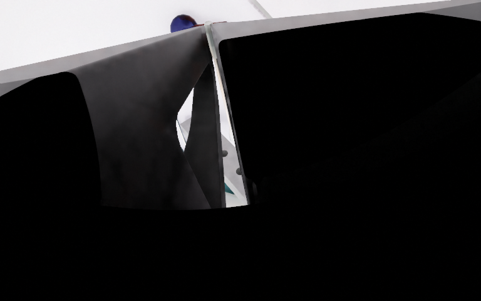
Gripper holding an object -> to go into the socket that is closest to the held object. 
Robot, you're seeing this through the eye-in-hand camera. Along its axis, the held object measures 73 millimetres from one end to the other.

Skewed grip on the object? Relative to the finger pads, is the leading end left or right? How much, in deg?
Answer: 0°

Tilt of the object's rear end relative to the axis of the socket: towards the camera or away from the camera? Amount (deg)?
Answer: towards, 7°

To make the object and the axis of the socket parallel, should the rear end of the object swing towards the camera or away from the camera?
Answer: away

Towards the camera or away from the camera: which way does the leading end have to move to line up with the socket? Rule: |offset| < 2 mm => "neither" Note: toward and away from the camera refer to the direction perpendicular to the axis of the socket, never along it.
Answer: towards

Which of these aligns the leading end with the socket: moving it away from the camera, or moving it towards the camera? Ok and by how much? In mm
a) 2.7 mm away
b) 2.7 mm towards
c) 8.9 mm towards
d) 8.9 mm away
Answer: b
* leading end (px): (234, 140)
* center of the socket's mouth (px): (240, 171)
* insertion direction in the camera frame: [0.10, 0.58, 0.81]
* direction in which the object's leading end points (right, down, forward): [0.09, 0.48, 0.87]
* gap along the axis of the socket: 31.3 mm
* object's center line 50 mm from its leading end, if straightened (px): (219, 67)
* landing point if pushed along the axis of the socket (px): (239, 168)
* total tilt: 7°
